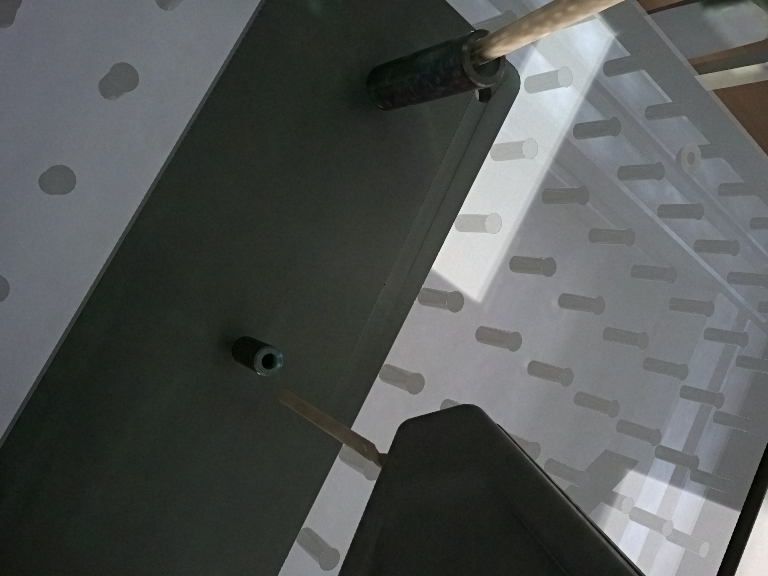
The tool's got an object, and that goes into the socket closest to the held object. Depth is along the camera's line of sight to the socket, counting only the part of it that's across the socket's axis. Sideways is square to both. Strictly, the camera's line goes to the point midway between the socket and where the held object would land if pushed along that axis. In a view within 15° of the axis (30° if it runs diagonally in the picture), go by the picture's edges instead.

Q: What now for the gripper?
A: Move the object 4.4 mm toward the top of the picture and 5.2 mm to the far side. Then slide it straight in.
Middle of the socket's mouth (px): (269, 361)
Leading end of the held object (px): (282, 395)
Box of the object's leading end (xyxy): [276, 388, 288, 401]
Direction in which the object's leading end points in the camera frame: [-0.51, -0.12, 0.85]
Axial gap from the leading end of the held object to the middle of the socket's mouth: 23.3 mm
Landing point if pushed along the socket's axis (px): (238, 370)
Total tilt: 2 deg
